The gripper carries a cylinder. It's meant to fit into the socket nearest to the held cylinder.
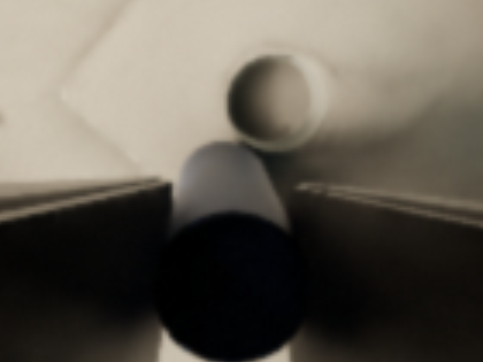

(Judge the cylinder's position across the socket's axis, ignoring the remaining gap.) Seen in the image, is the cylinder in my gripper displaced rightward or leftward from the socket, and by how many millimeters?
Leftward, 9.4 mm
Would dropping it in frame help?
No
